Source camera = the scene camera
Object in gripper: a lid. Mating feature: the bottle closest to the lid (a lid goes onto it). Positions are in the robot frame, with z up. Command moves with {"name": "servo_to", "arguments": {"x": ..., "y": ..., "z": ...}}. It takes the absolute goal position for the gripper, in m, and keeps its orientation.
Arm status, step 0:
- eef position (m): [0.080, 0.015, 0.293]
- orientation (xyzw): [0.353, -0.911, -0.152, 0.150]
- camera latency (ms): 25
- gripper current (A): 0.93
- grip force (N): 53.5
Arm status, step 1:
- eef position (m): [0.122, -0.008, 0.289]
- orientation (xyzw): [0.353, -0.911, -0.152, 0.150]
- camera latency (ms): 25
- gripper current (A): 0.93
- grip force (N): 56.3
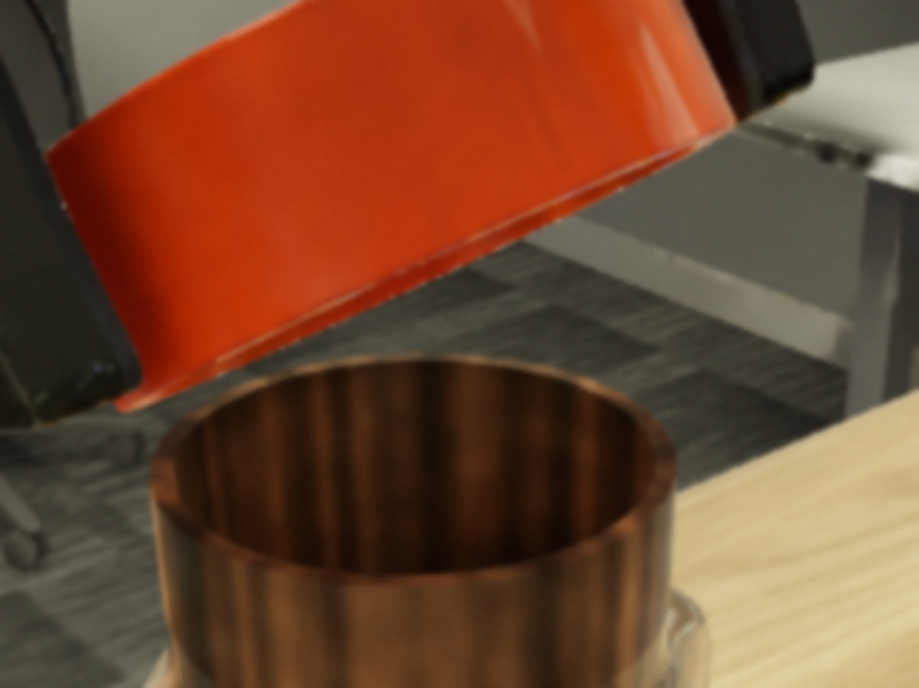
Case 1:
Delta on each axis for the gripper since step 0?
[0.042, -0.023, -0.004]

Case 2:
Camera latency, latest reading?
25 ms

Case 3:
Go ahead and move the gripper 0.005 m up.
{"name": "servo_to", "arguments": {"x": 0.122, "y": -0.008, "z": 0.294}}
